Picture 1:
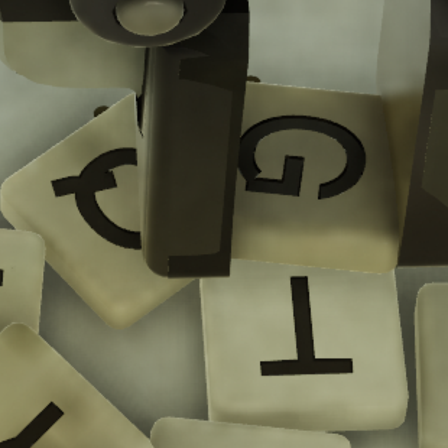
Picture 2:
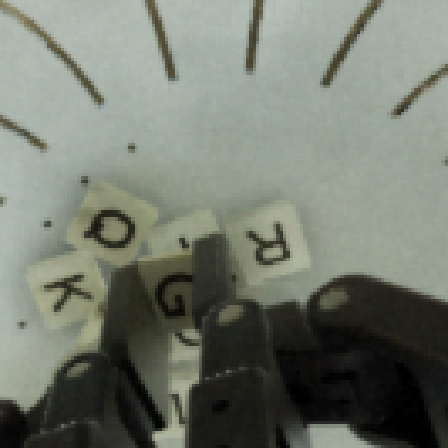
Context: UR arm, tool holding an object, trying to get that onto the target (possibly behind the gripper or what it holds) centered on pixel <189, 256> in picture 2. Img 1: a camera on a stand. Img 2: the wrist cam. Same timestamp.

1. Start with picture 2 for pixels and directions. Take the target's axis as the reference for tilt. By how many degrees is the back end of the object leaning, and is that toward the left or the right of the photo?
3°, toward the left.
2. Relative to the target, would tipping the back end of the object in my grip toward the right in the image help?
Yes
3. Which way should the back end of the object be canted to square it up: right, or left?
It should be canted right.
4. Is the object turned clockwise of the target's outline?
Yes.
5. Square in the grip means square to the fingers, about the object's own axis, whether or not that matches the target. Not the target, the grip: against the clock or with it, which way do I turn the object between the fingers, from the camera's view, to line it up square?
against
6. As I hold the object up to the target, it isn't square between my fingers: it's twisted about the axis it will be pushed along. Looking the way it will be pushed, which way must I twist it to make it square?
Counterclockwise
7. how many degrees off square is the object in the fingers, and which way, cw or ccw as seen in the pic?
10° cw
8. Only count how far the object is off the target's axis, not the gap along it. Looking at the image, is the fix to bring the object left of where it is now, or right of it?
The fix is to bring it right.
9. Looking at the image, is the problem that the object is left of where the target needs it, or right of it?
It's left of it.
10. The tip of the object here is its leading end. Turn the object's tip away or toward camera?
toward
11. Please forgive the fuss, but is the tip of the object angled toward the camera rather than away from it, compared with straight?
No
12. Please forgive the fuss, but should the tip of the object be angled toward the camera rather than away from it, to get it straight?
Yes
